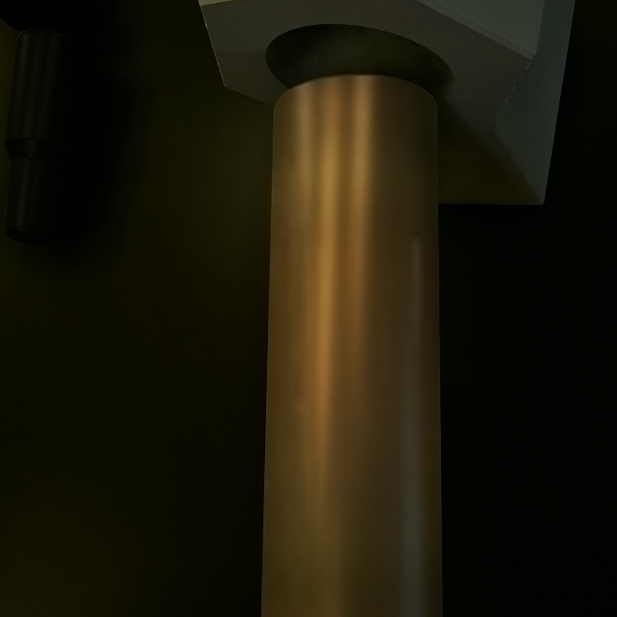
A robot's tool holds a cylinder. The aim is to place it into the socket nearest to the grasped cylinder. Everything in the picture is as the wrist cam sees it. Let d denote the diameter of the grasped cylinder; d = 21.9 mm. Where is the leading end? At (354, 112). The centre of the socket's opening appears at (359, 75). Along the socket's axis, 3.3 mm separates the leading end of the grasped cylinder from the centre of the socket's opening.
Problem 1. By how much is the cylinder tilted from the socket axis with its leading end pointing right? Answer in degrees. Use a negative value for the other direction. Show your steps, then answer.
Leading end at (354, 112)
50 mm back along its center line: (352, 490)
If it were straight, that would be at (286, 481)
The difference has a component of 65.1 px right
At about 7.9 px/mm, that's 65.1 / 7.9 = 8.2 mm
Its back end leans asin(8.2 / 50) = 9° that way, so its leading end points left
=> -9
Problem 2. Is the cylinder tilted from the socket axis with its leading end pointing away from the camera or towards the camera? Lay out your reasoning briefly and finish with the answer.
If it were straight, the cylinder would be seen about 68° from end-on
It's seen about 65° from end-on
Its back end leans 68 - 65 = 3° towards the camera, so its leading end points away from the camera
=> Away
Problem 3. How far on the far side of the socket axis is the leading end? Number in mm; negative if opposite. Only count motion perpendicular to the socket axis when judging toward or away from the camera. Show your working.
Leading end at (354, 112), socket at (359, 75)
Gap along the axis ≈ 3.3 mm
Pushed straight in, it lands at (359, 88)
Its miss has a component of 13.3 px away from the camera
Scale that way ≈ 3.28 px/mm
Offset = 13.3 / 3.28 = 4.1 mm
=> 4.1
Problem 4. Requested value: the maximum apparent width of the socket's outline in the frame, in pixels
192 px
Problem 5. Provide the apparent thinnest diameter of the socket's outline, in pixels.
86 px
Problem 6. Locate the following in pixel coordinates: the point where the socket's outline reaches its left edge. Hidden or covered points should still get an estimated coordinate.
(265, 58)
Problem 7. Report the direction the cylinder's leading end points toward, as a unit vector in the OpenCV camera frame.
[0.02, -0.99, 0.15]
